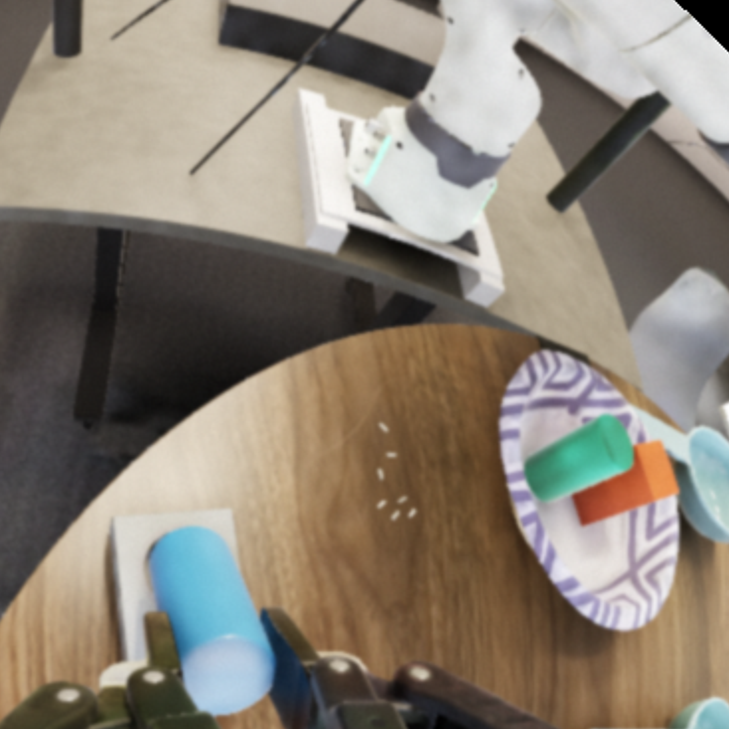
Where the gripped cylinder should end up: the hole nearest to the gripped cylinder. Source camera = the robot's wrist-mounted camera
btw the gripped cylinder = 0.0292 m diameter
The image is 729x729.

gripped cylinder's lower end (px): (190, 561)
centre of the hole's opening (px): (183, 569)
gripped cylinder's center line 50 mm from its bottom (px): (218, 655)
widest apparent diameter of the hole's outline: 80 px
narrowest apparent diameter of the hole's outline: 76 px
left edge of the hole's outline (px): (143, 568)
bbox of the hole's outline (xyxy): [143, 530, 222, 608]

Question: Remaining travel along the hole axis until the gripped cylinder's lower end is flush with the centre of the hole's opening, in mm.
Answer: Can't tell exactly from this far: about 10 to 32 mm. A closer look would help.
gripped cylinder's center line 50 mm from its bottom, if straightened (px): (224, 523)
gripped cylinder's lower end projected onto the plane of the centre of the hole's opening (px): (182, 569)

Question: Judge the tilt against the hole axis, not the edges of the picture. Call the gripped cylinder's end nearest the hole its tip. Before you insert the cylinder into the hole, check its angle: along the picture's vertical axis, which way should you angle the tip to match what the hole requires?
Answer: Down

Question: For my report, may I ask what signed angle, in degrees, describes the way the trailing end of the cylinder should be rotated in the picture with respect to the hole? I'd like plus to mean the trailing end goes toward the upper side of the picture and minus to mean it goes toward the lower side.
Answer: +43°

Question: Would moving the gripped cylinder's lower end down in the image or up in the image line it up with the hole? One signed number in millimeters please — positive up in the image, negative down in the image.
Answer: 0.4
